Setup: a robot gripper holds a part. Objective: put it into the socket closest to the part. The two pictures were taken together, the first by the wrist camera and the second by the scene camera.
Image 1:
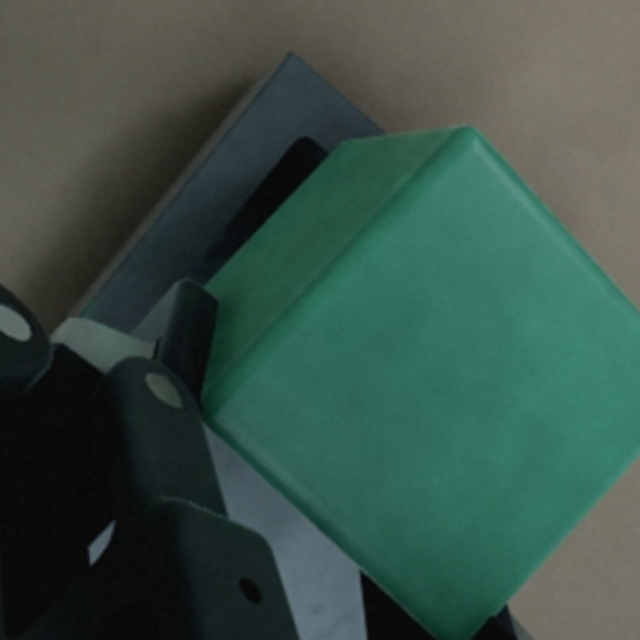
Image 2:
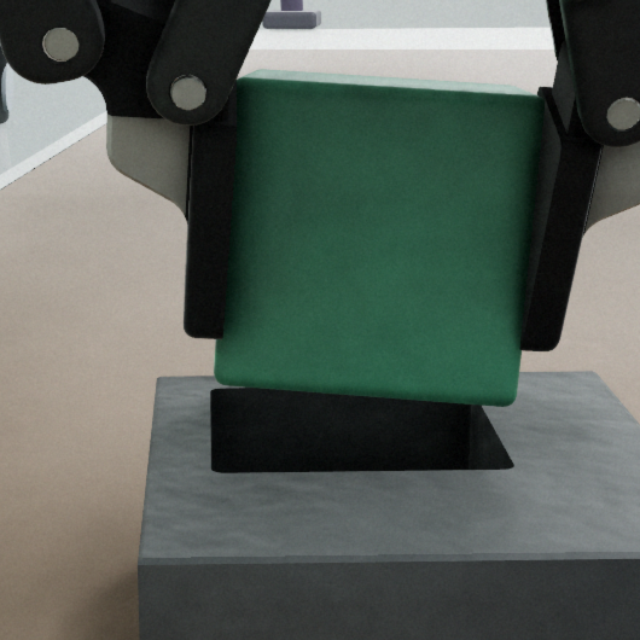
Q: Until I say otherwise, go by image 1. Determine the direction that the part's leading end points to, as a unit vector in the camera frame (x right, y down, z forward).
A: [-0.21, -0.11, 0.97]

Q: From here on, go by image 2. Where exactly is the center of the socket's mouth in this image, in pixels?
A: (351, 425)

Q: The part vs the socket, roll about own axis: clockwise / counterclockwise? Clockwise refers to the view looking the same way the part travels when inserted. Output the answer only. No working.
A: clockwise

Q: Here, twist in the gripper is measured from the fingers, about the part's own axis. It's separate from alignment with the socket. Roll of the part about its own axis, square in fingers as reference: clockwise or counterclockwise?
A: clockwise

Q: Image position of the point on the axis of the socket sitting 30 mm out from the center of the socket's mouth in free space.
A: (353, 260)

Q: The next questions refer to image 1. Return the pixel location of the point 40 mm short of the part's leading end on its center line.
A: (436, 383)

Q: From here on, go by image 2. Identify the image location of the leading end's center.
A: (363, 368)

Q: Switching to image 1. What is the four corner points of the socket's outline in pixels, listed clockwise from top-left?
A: (303, 131), (504, 303), (337, 509), (128, 347)

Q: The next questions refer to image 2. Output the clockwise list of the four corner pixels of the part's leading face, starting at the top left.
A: (235, 332), (492, 351), (515, 410), (212, 387)

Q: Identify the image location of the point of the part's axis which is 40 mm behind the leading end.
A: (382, 139)

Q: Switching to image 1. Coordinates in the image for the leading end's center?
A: (343, 338)

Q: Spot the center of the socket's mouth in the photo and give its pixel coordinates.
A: (320, 325)

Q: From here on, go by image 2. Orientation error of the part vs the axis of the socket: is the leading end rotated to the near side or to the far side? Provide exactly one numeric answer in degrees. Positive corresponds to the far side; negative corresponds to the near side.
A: -3.7

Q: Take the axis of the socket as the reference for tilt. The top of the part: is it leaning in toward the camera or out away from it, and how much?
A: Out away from the camera, 3.7 degrees

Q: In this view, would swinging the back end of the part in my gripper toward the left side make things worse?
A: No

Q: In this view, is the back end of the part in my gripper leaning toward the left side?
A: No

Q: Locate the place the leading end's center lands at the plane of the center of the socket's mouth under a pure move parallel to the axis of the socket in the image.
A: (362, 424)

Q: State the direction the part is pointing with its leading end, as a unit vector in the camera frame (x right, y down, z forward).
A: [-0.06, 0.96, 0.26]

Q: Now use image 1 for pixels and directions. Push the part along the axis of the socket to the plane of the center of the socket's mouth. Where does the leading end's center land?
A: (330, 329)

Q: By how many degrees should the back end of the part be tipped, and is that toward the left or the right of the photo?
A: 5.3°, toward the left.

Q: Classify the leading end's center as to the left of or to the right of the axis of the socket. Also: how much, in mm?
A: right, 2 mm
